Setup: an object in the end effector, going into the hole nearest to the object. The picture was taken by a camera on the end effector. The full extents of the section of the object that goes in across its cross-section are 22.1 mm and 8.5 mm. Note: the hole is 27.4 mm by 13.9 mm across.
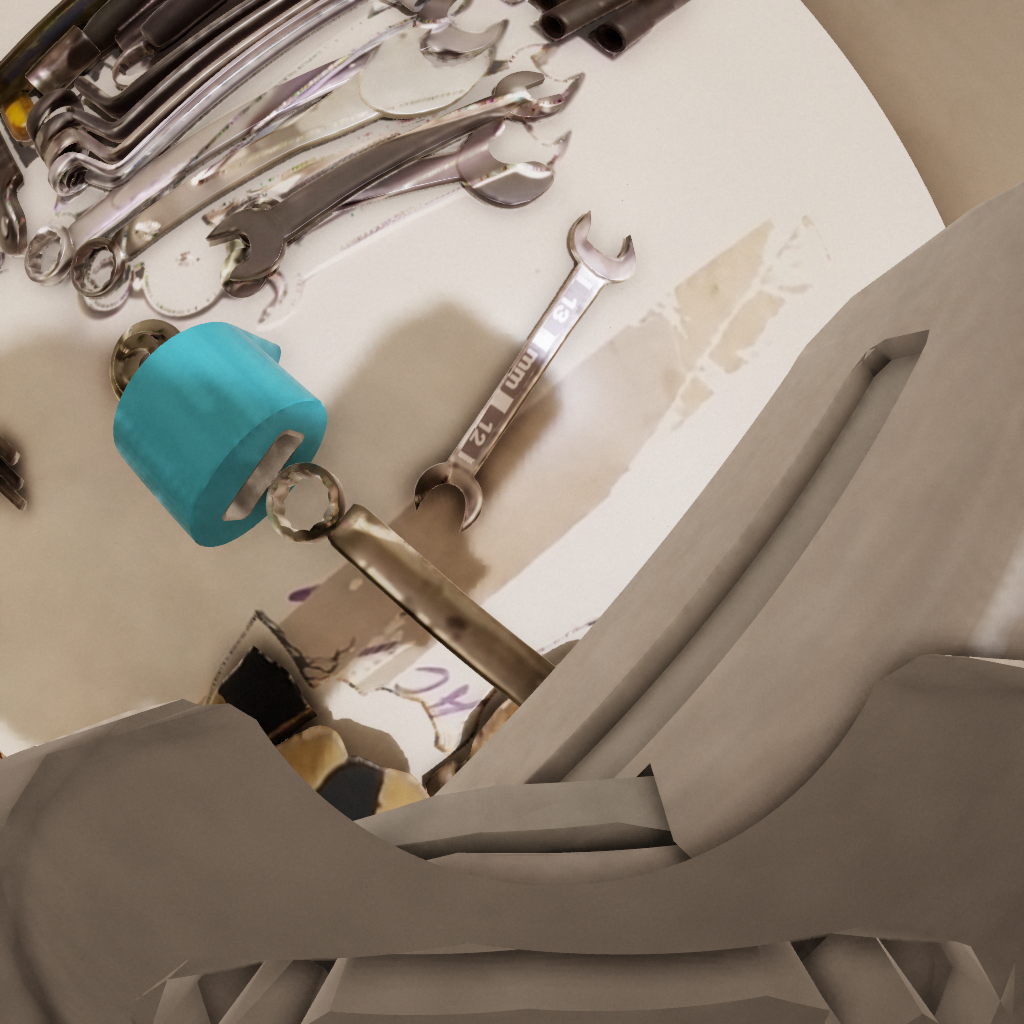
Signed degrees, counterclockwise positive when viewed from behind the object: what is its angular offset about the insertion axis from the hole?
-8
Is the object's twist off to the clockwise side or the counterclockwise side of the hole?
clockwise
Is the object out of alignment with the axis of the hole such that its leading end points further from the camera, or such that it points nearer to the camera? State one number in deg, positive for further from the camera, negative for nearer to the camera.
5
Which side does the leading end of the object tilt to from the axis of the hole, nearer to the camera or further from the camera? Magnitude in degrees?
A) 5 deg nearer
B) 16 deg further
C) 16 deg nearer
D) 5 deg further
D
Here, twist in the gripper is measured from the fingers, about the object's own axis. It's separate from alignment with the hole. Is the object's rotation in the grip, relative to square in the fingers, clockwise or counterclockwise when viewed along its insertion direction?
Clockwise
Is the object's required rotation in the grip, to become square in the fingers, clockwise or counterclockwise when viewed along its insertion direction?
Counterclockwise
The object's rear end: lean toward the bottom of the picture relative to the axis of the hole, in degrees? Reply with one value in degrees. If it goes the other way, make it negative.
0
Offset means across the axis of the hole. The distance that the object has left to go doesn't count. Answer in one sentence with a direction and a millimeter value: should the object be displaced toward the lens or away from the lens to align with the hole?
It should be displaced 8.9 mm toward the lens.
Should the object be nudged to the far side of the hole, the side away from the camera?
No
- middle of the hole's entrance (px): (263, 476)
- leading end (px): (278, 479)
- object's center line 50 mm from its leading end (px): (410, 595)
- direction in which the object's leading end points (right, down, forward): [-0.78, -0.62, 0.06]
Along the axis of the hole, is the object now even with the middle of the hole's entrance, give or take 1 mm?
yes
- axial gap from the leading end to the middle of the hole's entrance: 0.4 mm
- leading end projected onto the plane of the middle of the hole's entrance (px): (277, 478)
